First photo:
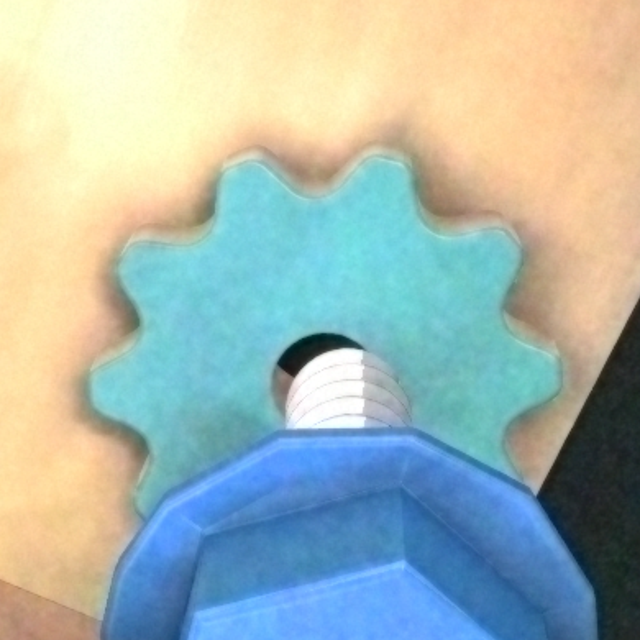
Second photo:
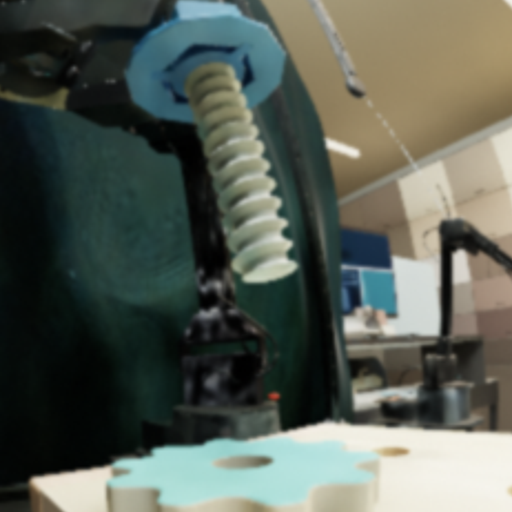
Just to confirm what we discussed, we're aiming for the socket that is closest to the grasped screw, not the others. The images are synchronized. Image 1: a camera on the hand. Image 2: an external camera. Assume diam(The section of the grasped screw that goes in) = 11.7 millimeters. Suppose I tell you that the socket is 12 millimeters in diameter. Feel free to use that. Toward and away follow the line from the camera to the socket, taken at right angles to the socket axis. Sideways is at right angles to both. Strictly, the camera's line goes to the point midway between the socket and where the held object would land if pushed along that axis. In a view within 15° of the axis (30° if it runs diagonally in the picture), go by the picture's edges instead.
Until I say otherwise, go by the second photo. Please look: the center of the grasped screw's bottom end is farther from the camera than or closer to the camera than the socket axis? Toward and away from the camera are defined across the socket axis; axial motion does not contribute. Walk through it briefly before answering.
The second photo: leading end at (270, 276), socket at (242, 461)
The first photo: leading end at (345, 397), socket at (325, 385)
Let g be the gap along the axis, d the offset away from the second photo's camera, and s the offset to the right in the second photo
s ≈ 7.7 mm
In the second photo it looks 30.8 mm out along the axis: 0.98 g + 0.22 d - 0.01 s = 30.8
In the first photo it looks 1.9 mm across the axis (right is positive): -0.92 d - 0.4 s = 1.9
Solving: g = 32.7 mm, d = -5.4 mm
Answer: closer
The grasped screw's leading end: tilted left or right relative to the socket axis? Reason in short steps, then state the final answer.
Leading end at (270, 276)
50 mm back along its center line: (205, 62)
If it were straight, that would be at (220, 55)
The difference has a component of 16.1 px left
At about 4.56 px/mm, that's 16.1 / 4.56 = 3.5 mm
Its rear end leans asin(3.5 / 50) = 4° that way, so its leading end points right
Answer: right
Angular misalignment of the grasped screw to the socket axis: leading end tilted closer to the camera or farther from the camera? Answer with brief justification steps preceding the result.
If it were straight, the grasped screw would be seen about 102° from end-on
It's seen about 103° from end-on
Its rear end leans 103 - 102 = 1° farther from the camera, so its leading end points closer to the camera
Answer: closer
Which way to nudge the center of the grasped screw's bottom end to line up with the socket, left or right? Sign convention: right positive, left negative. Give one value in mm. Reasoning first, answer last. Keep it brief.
Leading end at (270, 276), socket at (242, 461)
Gap along the axis ≈ 32.9 mm
Pushed straight in, it lands at (283, 466)
Its miss has a component of 41.0 px right
Scale that way ≈ 5.35 px/mm
Offset = 41.0 / 5.35 = 7.7 mm
Answer: -7.7
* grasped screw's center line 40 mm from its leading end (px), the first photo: (345, 602)
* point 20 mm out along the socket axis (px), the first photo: (323, 444)
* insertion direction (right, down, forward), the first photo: [0.03, -0.31, 0.95]
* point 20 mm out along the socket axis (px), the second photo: (237, 355)
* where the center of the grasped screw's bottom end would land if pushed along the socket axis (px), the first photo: (345, 306)
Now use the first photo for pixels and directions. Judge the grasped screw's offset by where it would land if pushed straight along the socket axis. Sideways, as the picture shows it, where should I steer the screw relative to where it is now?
Further left
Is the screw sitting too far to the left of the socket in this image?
No
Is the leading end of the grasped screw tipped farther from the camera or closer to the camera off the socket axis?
closer
